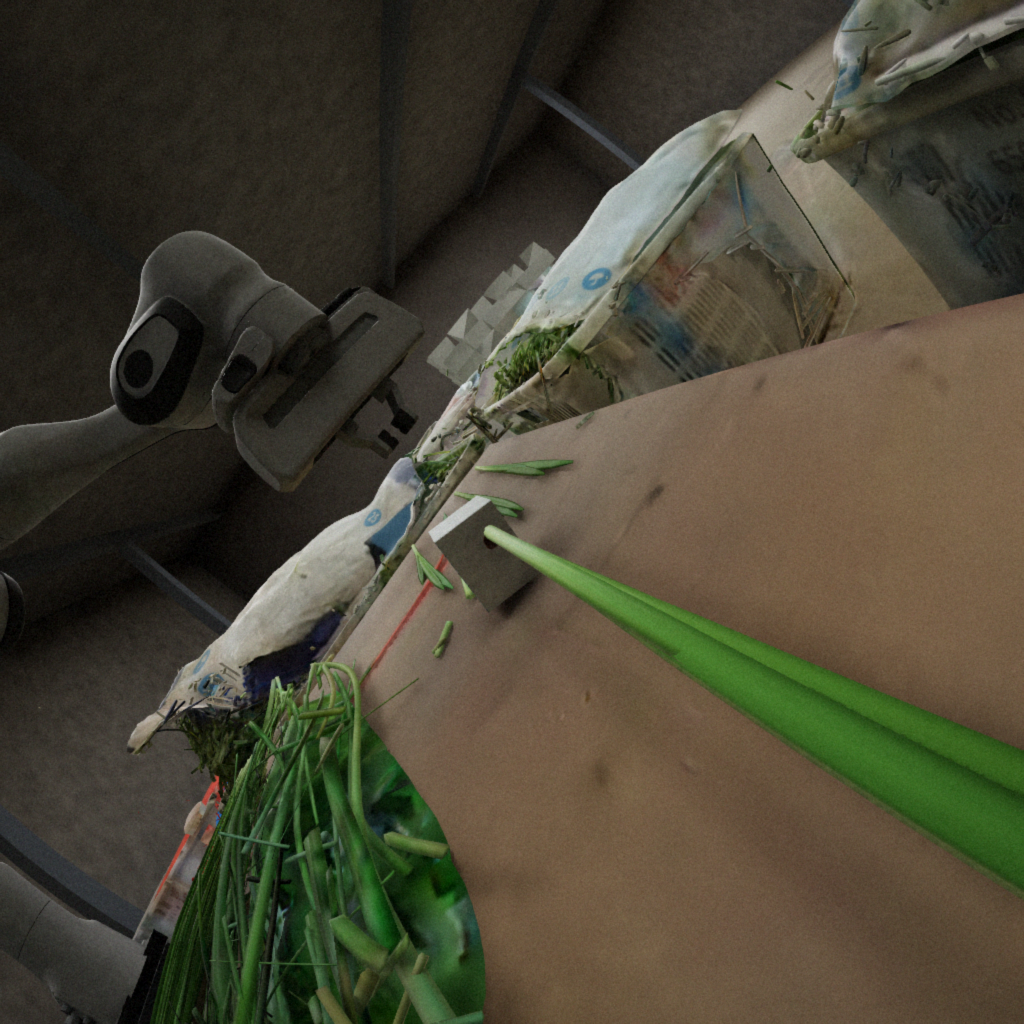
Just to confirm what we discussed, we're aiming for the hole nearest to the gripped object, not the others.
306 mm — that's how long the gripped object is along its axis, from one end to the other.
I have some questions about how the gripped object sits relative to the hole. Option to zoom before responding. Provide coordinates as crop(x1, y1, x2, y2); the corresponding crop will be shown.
crop(440, 470, 540, 570)
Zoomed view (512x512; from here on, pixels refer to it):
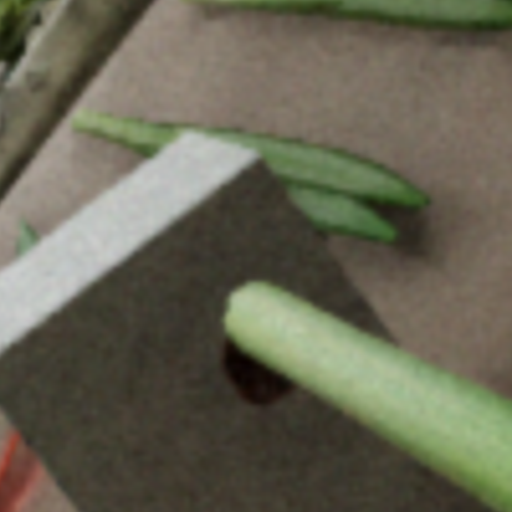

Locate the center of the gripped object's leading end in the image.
[251, 314]

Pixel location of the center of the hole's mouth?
[265, 354]

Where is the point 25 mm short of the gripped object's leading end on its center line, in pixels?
[338, 364]

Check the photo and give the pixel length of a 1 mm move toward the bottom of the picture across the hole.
13.8

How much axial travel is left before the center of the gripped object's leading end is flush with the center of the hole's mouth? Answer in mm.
Hard to tell when looking along the axis: probably 2 to 22 mm. A side view would help.

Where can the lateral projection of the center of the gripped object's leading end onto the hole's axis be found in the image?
[302, 380]

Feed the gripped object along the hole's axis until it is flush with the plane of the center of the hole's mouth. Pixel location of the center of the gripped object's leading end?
[217, 293]

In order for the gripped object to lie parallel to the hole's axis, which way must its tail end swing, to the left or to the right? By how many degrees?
1° left

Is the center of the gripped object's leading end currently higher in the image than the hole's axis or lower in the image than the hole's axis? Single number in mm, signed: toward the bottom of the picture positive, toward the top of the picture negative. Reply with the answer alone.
-4.5

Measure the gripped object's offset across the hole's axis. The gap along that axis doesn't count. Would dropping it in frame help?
Yes

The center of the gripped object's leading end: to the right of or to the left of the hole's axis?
Left
